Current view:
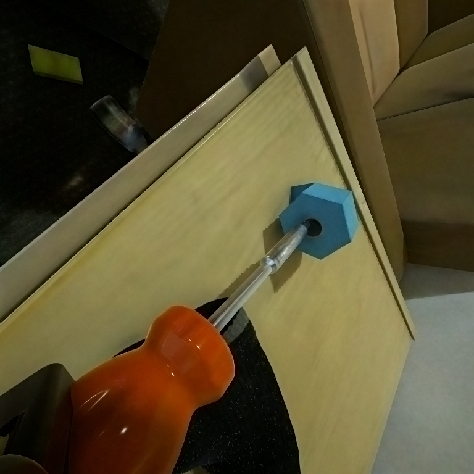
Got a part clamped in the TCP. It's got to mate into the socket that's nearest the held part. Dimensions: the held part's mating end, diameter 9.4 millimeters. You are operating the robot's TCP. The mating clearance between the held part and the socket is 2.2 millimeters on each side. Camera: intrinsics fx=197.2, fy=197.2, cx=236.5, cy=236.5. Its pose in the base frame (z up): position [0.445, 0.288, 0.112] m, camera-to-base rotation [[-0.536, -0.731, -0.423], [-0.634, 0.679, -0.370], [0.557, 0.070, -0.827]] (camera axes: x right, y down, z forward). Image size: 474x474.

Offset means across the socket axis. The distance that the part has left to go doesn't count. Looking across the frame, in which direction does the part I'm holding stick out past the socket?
To the left.

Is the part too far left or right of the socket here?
left

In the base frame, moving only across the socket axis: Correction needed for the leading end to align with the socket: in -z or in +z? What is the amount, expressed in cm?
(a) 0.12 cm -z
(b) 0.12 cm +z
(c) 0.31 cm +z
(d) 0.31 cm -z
b

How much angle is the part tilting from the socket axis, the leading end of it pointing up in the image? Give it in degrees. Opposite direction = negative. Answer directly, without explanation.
0

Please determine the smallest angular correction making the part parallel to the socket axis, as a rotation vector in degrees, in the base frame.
[0, 0, 0]

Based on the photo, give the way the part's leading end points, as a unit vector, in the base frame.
[-0.30, -0.91, -0.28]

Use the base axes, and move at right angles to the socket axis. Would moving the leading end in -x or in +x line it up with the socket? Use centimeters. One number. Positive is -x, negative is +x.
0.46

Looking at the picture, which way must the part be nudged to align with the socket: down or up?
Down

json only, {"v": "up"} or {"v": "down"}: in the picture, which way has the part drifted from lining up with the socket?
{"v": "up"}

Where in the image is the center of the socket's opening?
(311,227)

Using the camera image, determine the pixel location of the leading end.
(308,222)

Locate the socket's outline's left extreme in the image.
(302,225)

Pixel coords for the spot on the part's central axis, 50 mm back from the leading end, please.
(276,256)

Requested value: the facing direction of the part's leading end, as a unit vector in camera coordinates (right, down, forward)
[0.58, -0.42, 0.70]

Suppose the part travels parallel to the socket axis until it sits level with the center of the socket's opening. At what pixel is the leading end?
(308,221)

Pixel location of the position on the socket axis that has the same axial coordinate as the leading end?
(311,228)

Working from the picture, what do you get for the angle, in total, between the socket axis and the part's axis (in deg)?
0°
